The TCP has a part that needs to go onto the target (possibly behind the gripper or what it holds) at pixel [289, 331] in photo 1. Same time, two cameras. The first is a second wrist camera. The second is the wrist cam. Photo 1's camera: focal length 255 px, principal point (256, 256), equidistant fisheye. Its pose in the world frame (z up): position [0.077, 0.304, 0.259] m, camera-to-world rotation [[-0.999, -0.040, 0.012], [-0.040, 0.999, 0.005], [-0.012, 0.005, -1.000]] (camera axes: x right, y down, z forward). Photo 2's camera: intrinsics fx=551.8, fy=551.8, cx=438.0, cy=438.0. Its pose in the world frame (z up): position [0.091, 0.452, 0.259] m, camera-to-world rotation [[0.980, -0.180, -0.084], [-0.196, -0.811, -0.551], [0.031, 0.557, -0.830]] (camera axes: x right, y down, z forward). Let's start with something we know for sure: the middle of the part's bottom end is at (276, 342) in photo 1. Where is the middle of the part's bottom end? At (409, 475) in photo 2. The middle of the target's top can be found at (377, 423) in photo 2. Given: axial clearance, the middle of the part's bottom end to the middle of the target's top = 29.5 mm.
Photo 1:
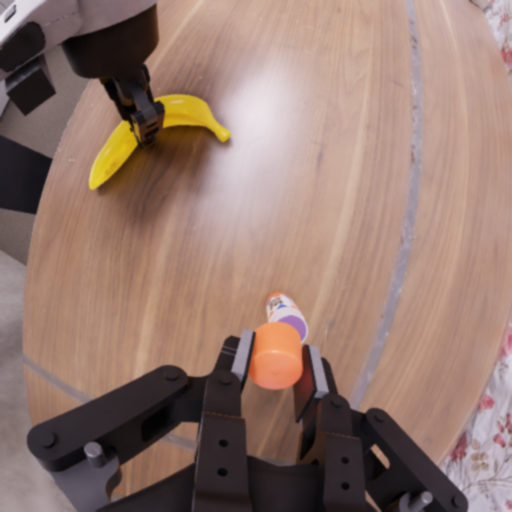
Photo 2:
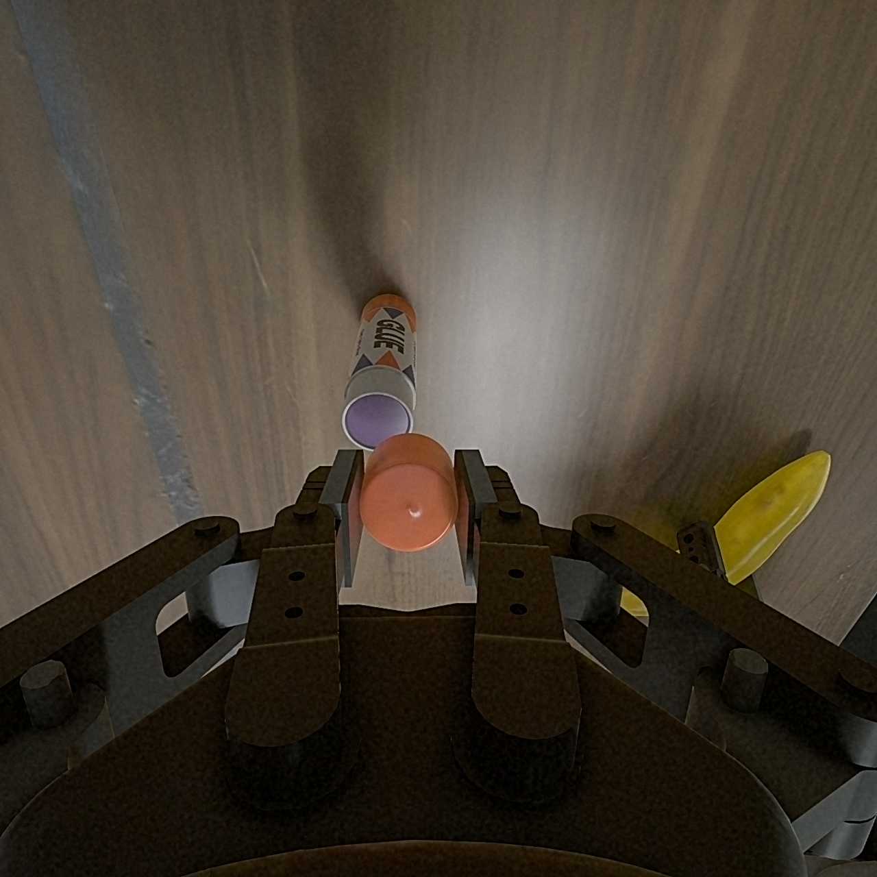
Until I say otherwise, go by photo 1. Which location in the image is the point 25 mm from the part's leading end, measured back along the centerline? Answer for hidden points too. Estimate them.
(274, 372)
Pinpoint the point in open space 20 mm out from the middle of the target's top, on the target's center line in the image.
(293, 341)
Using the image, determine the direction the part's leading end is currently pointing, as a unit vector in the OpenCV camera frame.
[0.09, -0.29, 0.95]
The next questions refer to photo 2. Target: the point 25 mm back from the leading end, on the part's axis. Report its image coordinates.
(408, 508)
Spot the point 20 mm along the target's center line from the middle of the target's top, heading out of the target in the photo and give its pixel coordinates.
(373, 456)
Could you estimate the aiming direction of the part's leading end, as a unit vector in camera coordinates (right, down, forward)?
[-0.04, -0.29, 0.96]
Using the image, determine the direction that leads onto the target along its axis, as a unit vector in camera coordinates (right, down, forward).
[-0.03, -0.56, 0.83]
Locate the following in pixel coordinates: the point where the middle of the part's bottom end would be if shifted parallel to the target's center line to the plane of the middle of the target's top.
(410, 423)
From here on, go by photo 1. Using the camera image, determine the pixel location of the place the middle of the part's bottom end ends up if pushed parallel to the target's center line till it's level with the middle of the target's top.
(273, 327)
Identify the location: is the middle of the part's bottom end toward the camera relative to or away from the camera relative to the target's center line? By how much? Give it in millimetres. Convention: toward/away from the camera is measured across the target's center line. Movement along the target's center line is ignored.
Toward, 6 mm
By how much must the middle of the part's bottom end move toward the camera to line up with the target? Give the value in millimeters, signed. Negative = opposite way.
-6
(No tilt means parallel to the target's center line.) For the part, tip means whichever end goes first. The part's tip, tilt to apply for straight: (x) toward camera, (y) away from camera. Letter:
y
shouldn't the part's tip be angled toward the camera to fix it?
no
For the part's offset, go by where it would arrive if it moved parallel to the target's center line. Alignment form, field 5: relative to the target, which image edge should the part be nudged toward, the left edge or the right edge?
Right edge
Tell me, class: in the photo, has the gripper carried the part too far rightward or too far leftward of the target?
It has carried it too far leftward.
